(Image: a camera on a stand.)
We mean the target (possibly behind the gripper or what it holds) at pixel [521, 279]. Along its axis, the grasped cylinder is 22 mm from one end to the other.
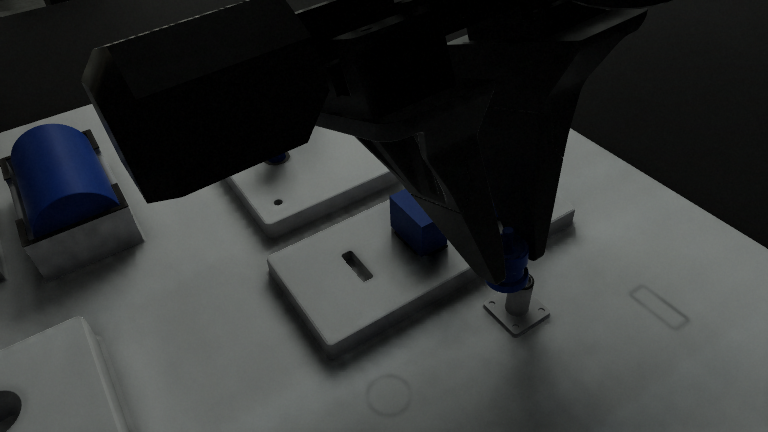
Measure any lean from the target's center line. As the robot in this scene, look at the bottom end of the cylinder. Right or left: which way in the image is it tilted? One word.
right
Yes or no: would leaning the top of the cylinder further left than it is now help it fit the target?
no
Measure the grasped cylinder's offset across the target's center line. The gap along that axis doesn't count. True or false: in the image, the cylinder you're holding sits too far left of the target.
True
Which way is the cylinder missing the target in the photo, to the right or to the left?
It's missing it to the left.
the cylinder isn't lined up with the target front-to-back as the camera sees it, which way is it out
forward, toward the camera
